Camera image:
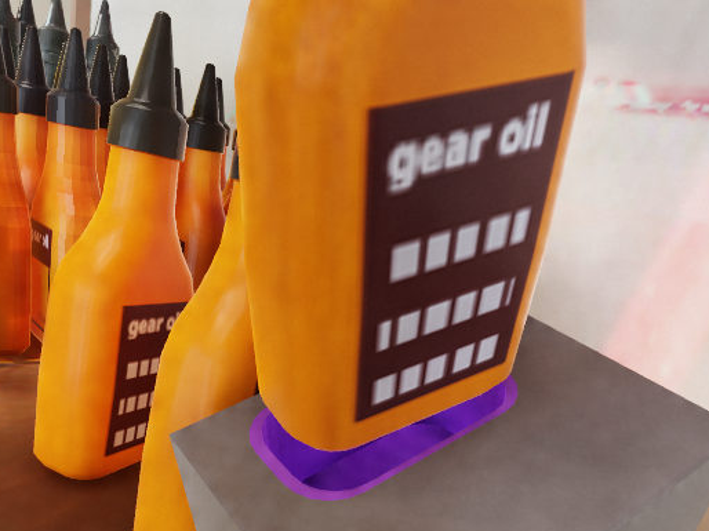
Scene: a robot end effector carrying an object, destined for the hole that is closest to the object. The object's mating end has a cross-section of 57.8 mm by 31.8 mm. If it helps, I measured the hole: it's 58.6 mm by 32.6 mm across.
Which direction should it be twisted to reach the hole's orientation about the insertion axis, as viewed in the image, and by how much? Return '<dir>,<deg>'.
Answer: counterclockwise,4.5
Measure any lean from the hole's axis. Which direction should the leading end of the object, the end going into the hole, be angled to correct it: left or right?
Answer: right
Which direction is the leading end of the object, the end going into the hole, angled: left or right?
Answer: left
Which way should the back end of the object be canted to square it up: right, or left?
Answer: It should be canted left.
